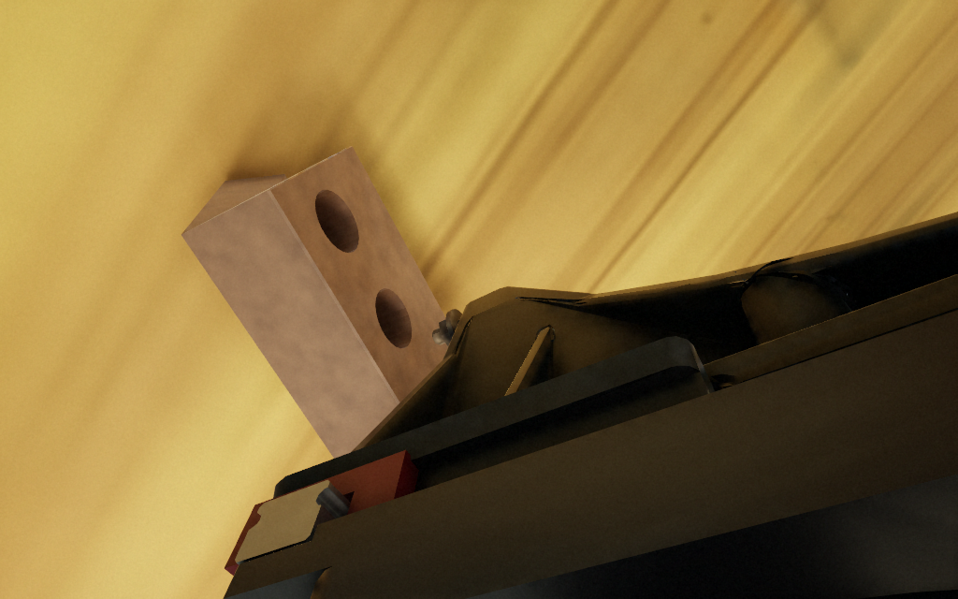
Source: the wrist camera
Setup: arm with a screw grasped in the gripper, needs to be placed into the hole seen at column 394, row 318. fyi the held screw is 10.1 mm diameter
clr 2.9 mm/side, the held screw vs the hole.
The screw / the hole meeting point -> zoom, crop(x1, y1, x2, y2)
crop(350, 280, 520, 450)
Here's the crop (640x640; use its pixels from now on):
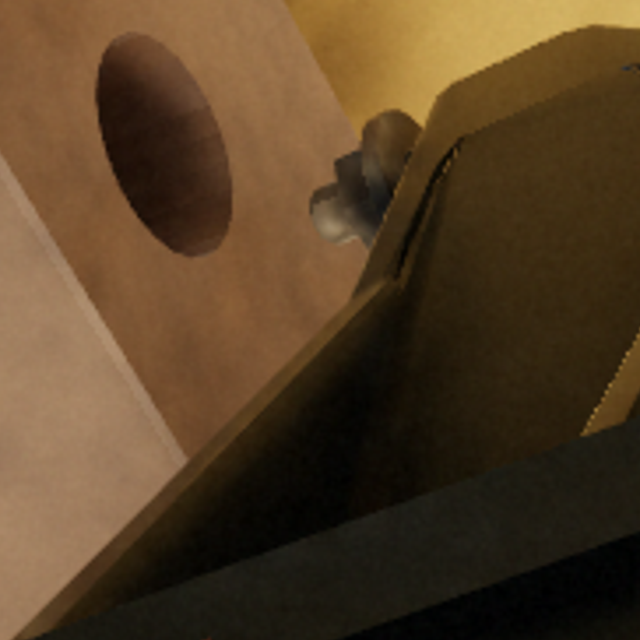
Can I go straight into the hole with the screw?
Not yet. Tilt the screw's tail end 3 degrees toward the bottom of the picture, pivoting on its leading end. Move the screw 8.3 mm toward the top of the picture and 6.0 mm toward the viewer. Then push it straight in.
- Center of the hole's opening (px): (167, 144)
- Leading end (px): (322, 218)
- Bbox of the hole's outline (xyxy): [95, 32, 232, 258]
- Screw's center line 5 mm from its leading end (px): (384, 193)
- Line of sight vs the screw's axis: 63 degrees
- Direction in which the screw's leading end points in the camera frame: [-0.86, 0.36, 0.36]
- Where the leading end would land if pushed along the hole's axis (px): (248, 244)
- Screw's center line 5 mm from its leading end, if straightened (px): (386, 196)
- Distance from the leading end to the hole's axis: 10.3 mm
